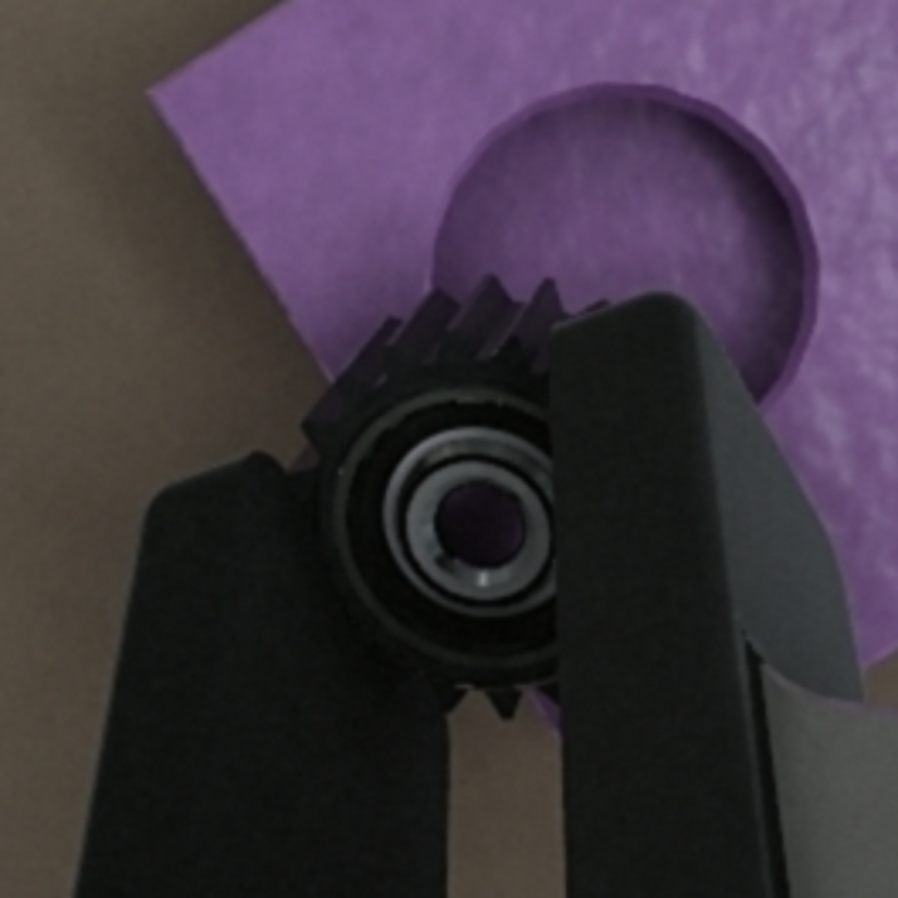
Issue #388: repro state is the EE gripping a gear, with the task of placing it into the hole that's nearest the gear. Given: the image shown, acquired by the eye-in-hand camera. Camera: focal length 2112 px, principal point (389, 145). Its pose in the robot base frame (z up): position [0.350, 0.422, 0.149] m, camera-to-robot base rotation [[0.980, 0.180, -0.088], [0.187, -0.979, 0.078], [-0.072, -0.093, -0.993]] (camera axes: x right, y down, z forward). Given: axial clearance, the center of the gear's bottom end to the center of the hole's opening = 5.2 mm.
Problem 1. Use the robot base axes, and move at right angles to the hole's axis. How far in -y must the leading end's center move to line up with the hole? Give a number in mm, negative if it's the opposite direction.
-10.2
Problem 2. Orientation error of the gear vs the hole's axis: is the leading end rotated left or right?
right
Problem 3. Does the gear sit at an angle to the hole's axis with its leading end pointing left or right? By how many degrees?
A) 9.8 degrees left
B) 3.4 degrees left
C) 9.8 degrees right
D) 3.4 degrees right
C
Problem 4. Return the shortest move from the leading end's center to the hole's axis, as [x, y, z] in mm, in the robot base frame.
[3.8, 10.2, 0.0]
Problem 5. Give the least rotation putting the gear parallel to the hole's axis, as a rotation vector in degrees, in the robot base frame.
[-19, 7, 0]
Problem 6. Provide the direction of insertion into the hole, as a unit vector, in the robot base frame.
[0.00, 0.00, -1.00]
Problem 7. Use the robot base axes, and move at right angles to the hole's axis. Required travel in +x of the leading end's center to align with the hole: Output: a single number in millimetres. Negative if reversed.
3.8
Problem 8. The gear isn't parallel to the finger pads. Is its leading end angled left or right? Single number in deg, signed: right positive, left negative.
0.0
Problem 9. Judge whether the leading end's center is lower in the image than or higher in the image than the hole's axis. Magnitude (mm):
9.3 mm lower
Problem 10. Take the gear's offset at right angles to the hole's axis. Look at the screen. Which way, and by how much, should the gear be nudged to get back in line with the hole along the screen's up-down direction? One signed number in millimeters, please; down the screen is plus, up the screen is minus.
-9.3 mm
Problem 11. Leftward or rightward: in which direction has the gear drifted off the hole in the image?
Leftward
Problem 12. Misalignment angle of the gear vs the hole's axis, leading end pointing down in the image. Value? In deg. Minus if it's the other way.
-17.3
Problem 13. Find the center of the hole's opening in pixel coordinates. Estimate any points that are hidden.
(620, 277)
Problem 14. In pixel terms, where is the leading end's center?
(519, 451)
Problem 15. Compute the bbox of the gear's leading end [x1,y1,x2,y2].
[338, 271, 707, 624]
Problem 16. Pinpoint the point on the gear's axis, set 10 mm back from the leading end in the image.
(482, 522)
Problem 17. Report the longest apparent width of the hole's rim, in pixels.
398
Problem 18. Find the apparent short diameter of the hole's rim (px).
389
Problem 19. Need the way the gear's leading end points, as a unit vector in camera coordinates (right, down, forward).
[0.24, -0.21, 0.95]
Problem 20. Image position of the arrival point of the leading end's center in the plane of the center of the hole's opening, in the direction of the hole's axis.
(520, 446)
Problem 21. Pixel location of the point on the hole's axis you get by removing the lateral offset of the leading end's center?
(624, 274)
